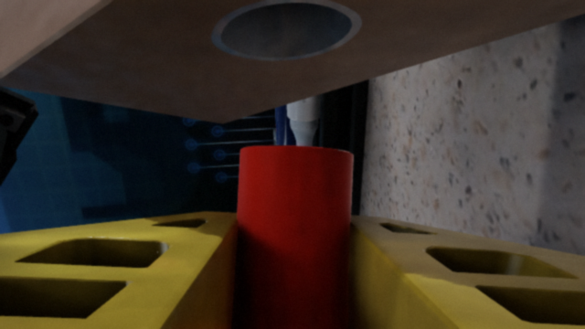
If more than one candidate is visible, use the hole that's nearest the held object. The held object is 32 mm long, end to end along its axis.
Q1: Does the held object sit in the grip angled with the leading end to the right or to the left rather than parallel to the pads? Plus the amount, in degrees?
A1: Left, 1°
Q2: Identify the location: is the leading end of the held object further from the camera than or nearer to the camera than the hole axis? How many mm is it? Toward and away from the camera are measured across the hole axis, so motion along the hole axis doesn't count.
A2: Further, 1 mm
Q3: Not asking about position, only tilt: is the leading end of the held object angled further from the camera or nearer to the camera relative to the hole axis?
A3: Nearer
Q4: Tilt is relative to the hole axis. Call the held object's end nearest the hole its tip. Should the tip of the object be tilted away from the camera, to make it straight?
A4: Yes
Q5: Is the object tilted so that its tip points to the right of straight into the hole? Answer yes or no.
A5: yes
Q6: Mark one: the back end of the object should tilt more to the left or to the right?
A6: right
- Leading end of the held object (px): [296, 151]
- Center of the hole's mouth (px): [286, 33]
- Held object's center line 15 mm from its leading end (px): [291, 261]
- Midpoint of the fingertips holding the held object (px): [294, 235]
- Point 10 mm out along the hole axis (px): [291, 102]
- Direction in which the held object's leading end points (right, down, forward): [0.05, -1.00, 0.07]
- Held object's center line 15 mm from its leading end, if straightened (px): [306, 262]
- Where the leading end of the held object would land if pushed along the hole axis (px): [287, 35]
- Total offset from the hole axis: 1 mm
